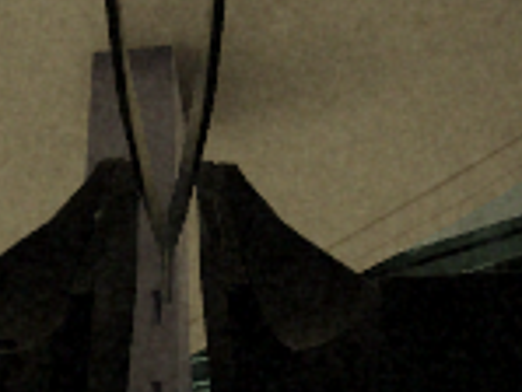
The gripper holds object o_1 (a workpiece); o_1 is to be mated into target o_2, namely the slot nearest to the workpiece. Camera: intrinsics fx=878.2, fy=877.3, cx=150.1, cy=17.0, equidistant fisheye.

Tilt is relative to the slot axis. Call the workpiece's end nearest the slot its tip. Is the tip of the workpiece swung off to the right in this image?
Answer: No.
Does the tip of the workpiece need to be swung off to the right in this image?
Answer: Yes.
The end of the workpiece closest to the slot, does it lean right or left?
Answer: It leans left.
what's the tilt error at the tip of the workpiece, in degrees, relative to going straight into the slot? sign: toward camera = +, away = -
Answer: -11°
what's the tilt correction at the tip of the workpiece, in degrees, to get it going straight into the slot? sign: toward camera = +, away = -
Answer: +11°
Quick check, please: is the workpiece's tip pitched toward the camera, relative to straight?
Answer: No
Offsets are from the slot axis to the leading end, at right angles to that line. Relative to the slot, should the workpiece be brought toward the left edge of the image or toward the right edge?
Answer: It should be brought toward the left edge.
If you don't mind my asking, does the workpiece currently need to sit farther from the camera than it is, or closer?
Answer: farther
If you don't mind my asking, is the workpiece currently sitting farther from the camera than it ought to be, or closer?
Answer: closer
